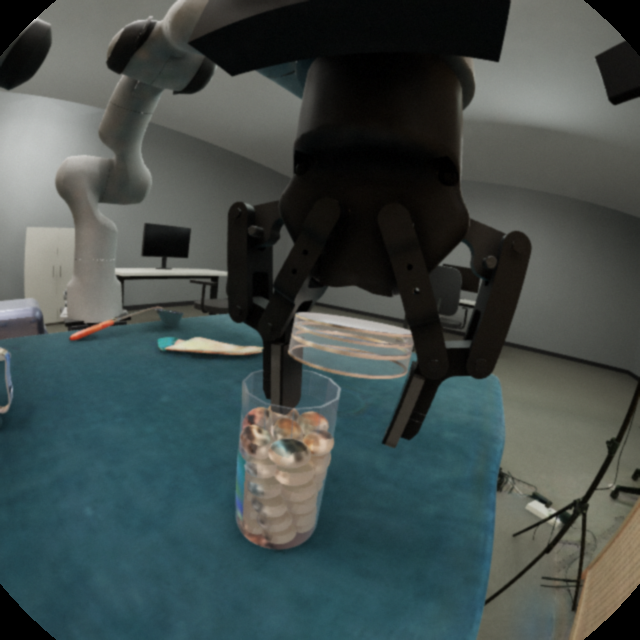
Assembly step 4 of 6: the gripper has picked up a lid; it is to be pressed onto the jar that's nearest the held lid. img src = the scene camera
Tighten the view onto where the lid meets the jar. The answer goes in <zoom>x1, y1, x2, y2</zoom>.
<zoom>170, 220, 500, 550</zoom>
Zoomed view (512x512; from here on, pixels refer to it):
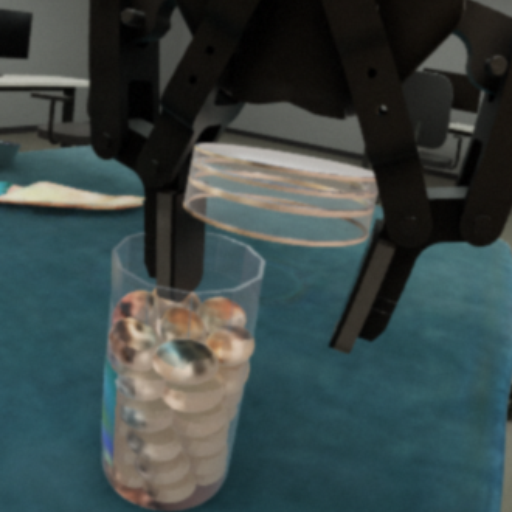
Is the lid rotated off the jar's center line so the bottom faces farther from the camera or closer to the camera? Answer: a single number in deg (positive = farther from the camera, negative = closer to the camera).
-6
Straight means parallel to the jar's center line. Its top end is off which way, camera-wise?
Away from the camera.
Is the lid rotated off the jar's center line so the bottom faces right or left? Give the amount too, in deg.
Left, 2°
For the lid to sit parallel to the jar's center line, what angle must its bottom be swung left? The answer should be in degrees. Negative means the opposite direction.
-2
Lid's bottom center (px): [276, 217]
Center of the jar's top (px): [189, 256]
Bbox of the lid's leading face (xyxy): [182, 195, 367, 247]
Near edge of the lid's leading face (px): [284, 244]
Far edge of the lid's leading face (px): [270, 200]
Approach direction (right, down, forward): [-0.12, 0.98, 0.19]
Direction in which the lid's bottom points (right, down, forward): [-0.16, 0.98, 0.09]
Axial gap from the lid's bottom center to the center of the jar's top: 18 mm
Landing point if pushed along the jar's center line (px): [267, 272]
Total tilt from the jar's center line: 6°
